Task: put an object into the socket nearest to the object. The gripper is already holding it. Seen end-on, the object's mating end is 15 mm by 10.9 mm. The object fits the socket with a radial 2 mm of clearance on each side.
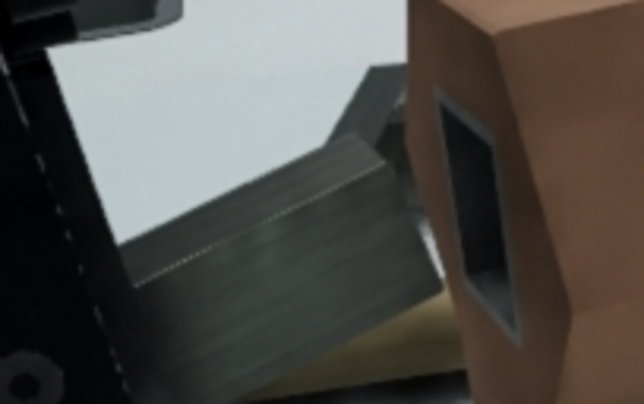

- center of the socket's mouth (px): (477, 217)
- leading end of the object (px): (402, 209)
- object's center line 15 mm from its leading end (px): (267, 277)
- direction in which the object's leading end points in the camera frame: [0.86, -0.47, 0.17]
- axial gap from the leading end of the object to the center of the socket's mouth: 5.1 mm
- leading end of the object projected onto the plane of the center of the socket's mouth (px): (450, 197)
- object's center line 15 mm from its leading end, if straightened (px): (255, 246)
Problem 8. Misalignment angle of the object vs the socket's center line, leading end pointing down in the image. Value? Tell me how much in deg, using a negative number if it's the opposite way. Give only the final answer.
-12
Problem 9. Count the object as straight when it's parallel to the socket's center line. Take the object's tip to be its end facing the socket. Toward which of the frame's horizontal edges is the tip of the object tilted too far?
Toward the top edge
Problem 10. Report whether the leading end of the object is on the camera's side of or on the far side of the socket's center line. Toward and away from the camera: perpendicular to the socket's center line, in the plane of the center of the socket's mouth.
far side
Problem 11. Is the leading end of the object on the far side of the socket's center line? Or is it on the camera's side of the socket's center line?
far side
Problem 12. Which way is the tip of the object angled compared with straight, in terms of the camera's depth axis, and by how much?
Toward the camera, 5°
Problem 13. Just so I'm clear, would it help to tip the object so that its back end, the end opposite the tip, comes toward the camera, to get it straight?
Yes
